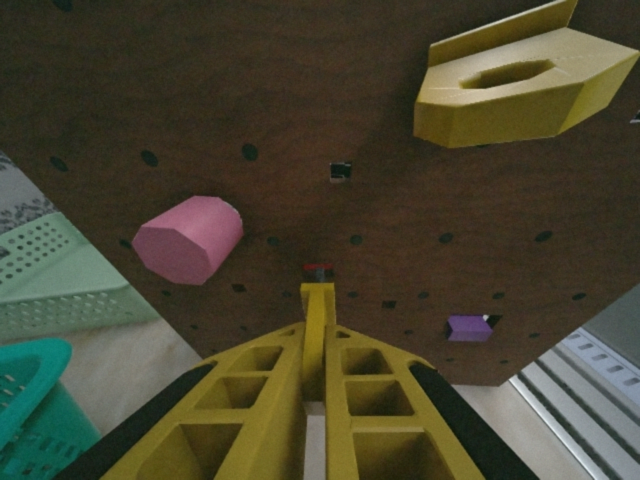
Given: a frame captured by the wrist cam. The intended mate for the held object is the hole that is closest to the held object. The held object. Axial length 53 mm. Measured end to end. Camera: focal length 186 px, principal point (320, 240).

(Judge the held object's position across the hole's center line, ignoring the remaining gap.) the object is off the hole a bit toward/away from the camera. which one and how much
away, 1 mm

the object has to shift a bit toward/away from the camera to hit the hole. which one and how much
toward, 1 mm

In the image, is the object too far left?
No

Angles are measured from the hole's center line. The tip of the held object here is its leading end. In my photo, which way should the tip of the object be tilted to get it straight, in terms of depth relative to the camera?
Toward the camera

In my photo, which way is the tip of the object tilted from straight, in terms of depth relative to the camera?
Away from the camera
